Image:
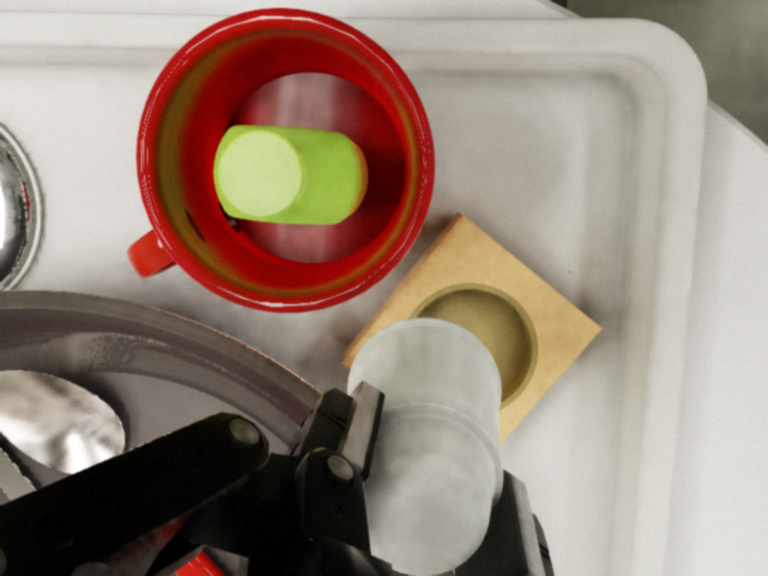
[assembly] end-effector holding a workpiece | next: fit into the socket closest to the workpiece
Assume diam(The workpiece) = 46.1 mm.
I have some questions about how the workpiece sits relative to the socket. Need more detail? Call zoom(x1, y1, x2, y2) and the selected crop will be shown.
zoom(180, 126, 630, 576)
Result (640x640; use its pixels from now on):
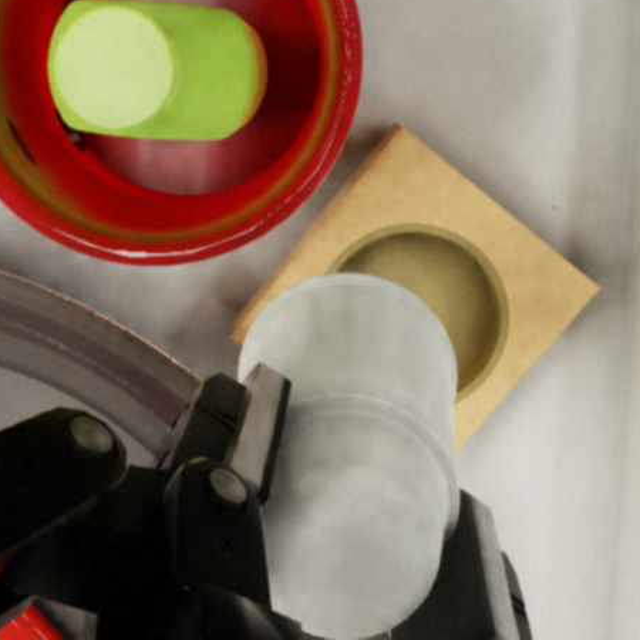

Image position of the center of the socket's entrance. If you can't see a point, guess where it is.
(410, 320)

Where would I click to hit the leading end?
(347, 374)

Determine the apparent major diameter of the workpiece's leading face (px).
217 px

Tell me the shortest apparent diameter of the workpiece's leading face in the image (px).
199 px

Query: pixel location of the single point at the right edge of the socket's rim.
(500, 320)

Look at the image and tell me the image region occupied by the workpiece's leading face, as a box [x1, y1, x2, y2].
[239, 271, 456, 472]

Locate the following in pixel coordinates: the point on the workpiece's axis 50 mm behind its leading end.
(343, 498)

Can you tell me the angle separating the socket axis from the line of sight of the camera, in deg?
16°

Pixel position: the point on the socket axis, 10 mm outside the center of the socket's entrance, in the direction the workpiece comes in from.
(414, 329)

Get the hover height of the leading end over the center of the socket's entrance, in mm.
65.2 mm

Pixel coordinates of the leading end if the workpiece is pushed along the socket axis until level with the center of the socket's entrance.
(336, 303)

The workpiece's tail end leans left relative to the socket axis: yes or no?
yes

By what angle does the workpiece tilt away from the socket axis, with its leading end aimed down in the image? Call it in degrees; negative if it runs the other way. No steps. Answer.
-6

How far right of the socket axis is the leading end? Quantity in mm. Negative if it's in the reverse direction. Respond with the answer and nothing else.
-20.8

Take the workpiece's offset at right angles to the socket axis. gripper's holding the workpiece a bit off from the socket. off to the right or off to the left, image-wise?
to the left

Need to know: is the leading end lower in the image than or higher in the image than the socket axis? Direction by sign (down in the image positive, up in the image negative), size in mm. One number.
-4.8

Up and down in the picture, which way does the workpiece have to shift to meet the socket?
Down
